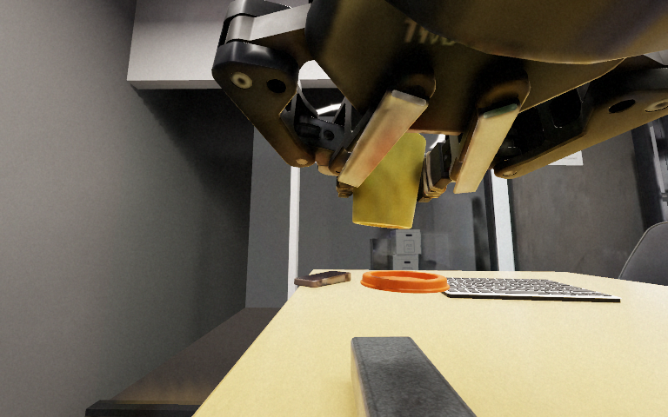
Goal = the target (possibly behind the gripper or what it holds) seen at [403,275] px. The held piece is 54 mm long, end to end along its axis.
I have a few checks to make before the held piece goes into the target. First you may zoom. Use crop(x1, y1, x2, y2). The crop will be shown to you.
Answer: crop(290, 130, 490, 330)
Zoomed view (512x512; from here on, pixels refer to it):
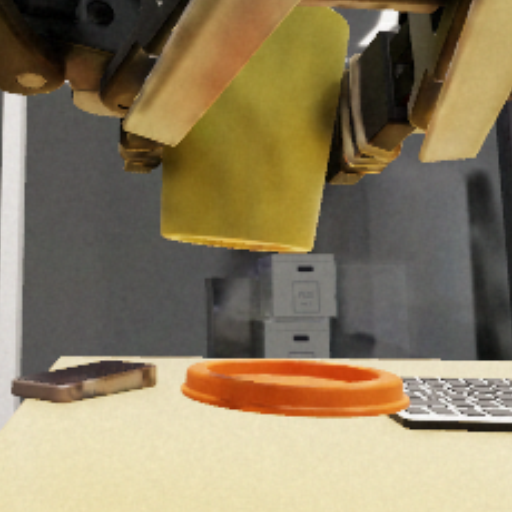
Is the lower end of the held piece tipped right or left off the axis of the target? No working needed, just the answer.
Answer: Left
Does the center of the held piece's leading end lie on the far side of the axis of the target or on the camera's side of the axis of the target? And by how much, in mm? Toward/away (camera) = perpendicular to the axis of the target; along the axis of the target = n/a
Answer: Can't tell exactly from this view: somewhere between 13 mm to the camera's side and 4 mm to the far side. I'd look again from closer, or from another side.
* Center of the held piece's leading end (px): (234, 244)
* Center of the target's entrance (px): (290, 370)
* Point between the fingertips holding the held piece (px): (239, 145)
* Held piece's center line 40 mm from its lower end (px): (249, 84)
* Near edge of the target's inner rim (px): (294, 382)
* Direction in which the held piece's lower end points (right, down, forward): [-0.11, 0.99, -0.11]
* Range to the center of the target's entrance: 16.7 cm
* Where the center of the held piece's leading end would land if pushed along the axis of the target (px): (236, 371)
